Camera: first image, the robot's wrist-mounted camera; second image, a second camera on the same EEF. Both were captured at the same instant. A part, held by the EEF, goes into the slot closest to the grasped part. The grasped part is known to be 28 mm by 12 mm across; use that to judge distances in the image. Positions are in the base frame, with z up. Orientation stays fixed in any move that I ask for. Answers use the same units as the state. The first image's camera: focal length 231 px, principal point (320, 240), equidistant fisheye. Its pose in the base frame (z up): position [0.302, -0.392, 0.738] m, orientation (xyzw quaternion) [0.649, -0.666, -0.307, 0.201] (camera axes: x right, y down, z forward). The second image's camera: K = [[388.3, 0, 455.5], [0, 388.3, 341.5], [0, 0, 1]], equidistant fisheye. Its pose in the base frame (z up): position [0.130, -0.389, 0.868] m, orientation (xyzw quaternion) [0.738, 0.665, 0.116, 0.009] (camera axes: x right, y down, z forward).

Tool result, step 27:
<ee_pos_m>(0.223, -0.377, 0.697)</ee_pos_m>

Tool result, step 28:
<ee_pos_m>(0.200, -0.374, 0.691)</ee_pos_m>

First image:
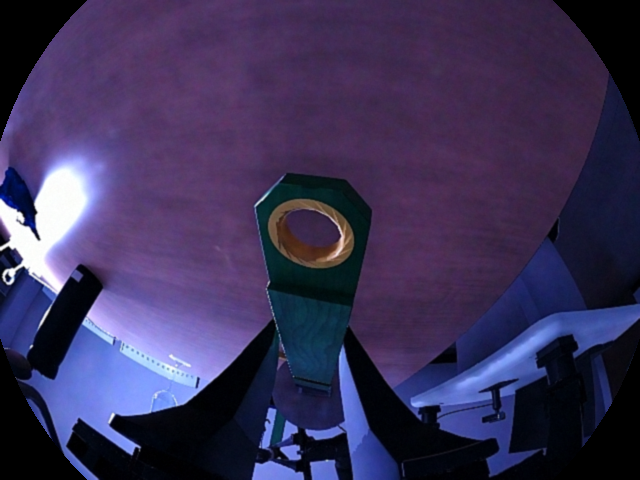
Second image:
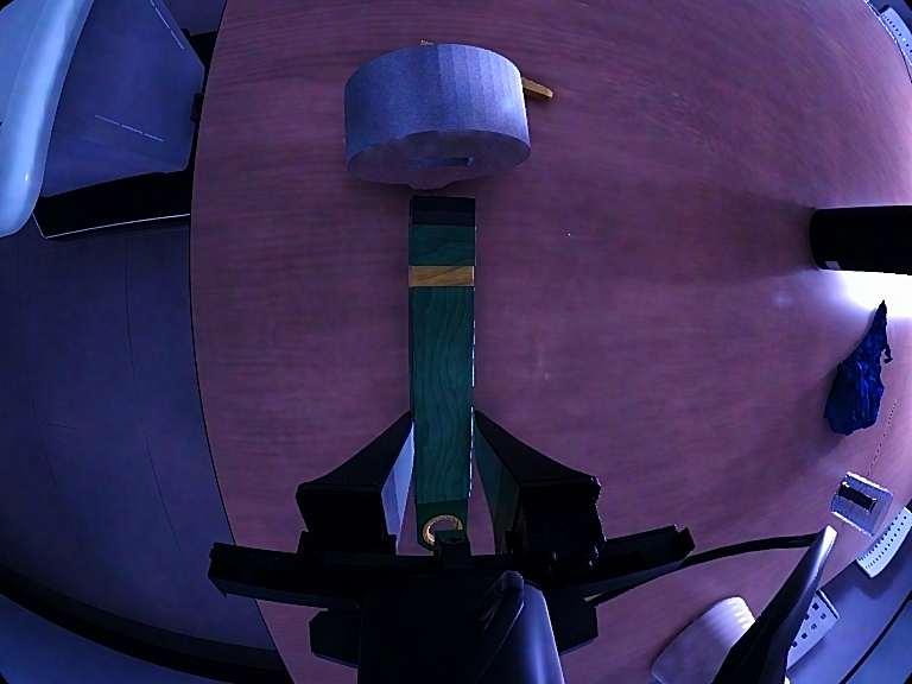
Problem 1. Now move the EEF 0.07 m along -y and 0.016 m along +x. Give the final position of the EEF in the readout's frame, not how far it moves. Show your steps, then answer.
Now at (0.200, -0.374, 0.691)
Move by (0.016, -0.070, 0.000)
x: 0.200 + 0.016 = 0.216
y: -0.374 - 0.070 = -0.444
z: 0.691 + 0.000 = 0.691
Final answer: (0.216, -0.444, 0.691)
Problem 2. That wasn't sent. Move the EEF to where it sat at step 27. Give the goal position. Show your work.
Now at (0.200, -0.374, 0.691)
Move by (0.023, -0.003, 0.006)
x: 0.200 + 0.023 = 0.223
y: -0.374 - 0.003 = -0.377
z: 0.691 + 0.006 = 0.697
Final answer: (0.223, -0.377, 0.697)
